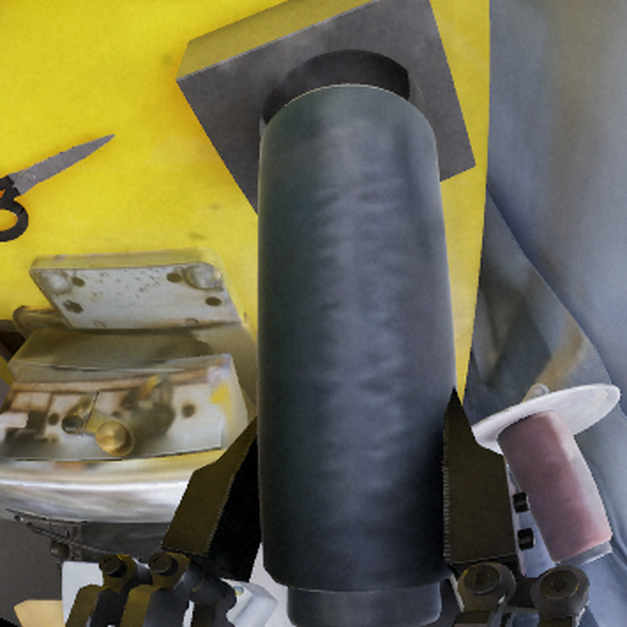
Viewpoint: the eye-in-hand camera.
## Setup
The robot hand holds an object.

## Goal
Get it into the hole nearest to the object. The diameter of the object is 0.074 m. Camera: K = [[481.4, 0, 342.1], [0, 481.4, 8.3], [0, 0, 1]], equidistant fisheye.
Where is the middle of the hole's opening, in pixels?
(345, 127)
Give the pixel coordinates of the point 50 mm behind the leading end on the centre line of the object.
(351, 244)
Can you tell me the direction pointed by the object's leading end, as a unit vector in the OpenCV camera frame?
[-0.01, -0.47, 0.88]
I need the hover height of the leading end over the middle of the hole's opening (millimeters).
16 mm
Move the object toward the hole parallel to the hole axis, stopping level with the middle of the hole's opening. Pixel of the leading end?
(342, 128)
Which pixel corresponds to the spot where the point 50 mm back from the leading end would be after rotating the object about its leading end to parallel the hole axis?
(373, 228)
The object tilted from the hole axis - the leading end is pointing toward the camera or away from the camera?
toward
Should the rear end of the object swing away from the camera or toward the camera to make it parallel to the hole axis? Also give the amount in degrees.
toward, 7°
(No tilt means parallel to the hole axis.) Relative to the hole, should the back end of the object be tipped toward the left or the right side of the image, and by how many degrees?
Toward the right side, 10 degrees
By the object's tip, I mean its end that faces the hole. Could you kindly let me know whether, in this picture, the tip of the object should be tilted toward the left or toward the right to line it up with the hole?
The tip should be tilted toward the left.
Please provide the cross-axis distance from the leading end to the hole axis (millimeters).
1 mm
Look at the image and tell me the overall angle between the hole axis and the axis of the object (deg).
13°
